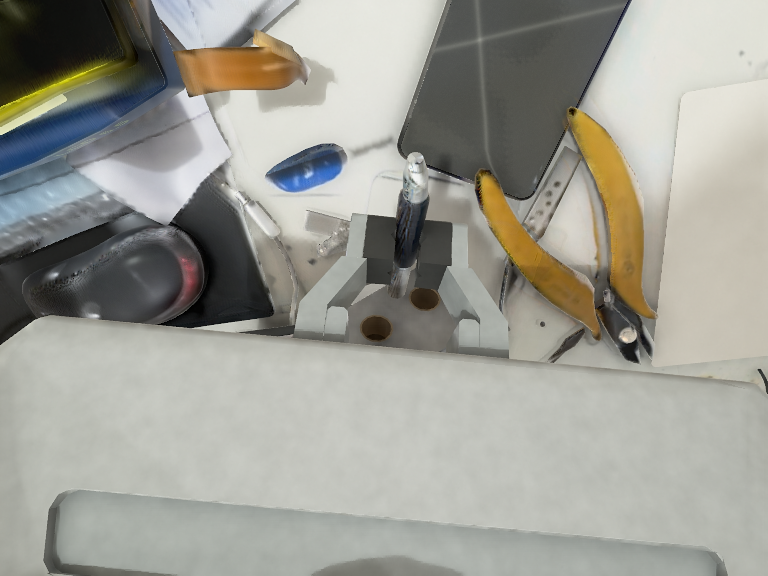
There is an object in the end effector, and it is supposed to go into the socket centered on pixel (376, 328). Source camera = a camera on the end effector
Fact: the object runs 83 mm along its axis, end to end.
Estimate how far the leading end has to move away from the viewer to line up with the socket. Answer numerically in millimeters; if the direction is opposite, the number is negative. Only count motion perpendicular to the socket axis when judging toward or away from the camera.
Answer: -11
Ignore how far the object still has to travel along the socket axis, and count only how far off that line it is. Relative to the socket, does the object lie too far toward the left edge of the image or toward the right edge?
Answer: It lies too far toward the right edge.
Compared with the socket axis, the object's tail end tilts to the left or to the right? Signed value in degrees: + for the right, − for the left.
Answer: 0
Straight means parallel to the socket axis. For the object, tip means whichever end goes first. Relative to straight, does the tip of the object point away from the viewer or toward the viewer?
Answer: away
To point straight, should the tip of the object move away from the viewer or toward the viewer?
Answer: toward
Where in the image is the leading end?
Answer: (396, 291)
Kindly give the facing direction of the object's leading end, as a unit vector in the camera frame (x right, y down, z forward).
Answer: [-0.03, 0.42, 0.91]
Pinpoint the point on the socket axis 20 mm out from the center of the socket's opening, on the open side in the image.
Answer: (378, 304)
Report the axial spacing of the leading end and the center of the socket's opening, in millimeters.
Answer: 14
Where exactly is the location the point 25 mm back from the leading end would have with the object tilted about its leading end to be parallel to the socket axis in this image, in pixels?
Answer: (400, 255)
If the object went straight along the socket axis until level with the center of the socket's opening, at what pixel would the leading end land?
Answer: (394, 308)
